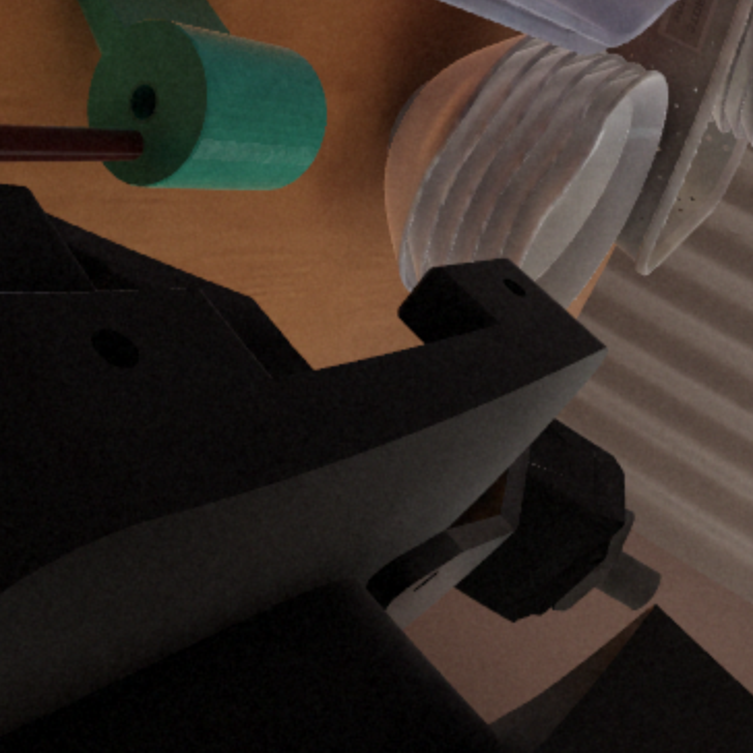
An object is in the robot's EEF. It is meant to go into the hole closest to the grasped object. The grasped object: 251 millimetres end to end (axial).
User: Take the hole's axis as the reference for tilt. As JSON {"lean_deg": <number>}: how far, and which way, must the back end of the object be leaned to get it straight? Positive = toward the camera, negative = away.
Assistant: {"lean_deg": -4}
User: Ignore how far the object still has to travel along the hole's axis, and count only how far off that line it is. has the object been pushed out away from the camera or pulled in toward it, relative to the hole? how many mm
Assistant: pulled in toward the camera, 2 mm
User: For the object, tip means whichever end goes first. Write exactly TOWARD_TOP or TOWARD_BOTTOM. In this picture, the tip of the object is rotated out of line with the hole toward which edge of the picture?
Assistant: TOWARD_TOP
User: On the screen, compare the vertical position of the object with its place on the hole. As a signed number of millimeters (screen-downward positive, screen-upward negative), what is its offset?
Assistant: +9 mm
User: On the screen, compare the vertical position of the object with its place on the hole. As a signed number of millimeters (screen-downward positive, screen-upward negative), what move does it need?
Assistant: -9 mm
